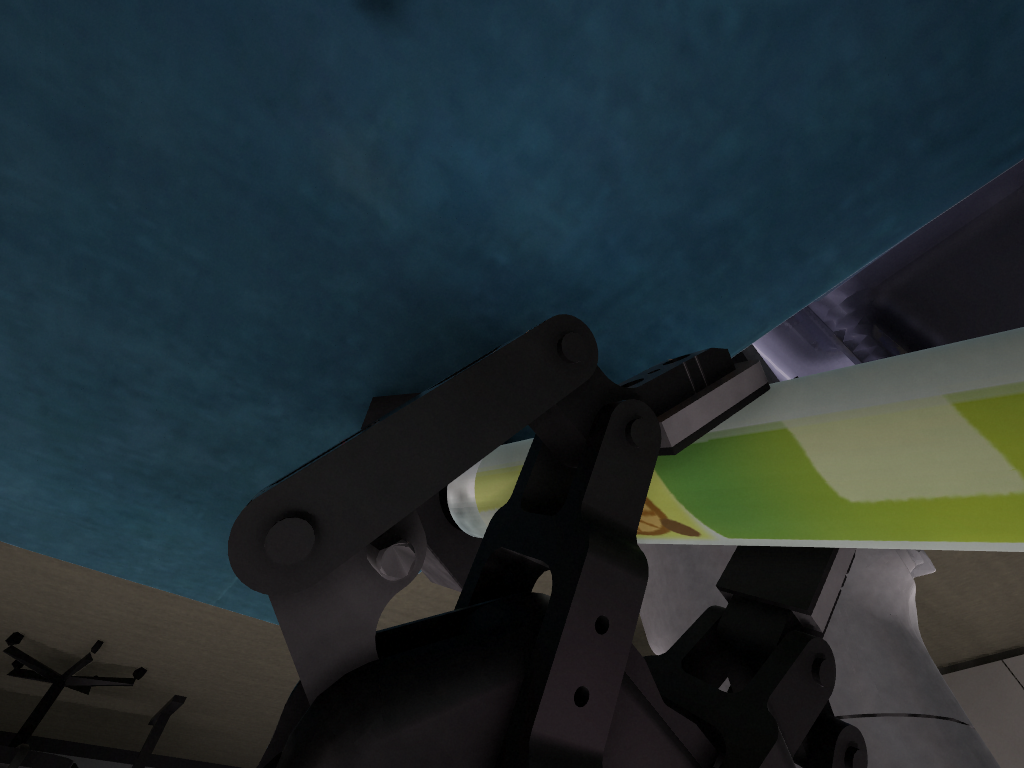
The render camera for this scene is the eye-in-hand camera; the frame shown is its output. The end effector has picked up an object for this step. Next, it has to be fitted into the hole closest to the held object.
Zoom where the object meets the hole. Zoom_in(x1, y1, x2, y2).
zoom_in(280, 300, 730, 750)
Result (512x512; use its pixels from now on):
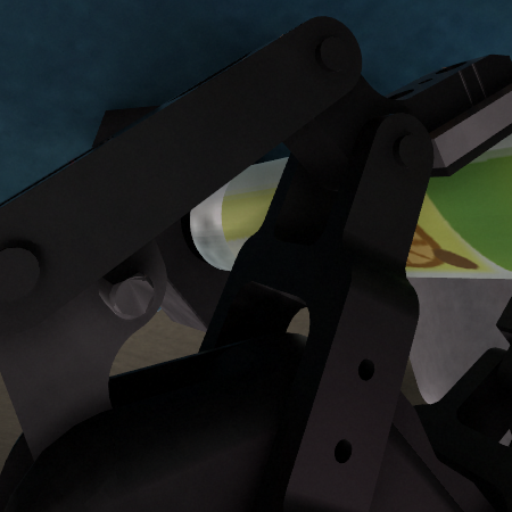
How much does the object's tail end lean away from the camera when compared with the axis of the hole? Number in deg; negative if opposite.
+3.4
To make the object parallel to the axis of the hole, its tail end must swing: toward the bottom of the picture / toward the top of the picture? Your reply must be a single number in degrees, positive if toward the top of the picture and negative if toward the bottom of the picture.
-3.3
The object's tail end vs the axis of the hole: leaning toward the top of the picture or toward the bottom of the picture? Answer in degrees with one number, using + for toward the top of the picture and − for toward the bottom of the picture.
+3.3
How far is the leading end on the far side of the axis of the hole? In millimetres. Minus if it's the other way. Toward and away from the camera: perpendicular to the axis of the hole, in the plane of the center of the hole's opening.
-8
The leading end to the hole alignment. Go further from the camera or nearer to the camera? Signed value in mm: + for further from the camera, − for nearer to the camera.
+8
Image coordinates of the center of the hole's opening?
(220, 218)
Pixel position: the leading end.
(227, 220)
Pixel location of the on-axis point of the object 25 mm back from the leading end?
(270, 216)
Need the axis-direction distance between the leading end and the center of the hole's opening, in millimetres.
18
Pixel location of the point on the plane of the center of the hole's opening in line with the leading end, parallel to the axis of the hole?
(203, 220)
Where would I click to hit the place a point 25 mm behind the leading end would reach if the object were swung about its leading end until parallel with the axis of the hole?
(267, 220)
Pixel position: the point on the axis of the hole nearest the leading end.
(244, 218)
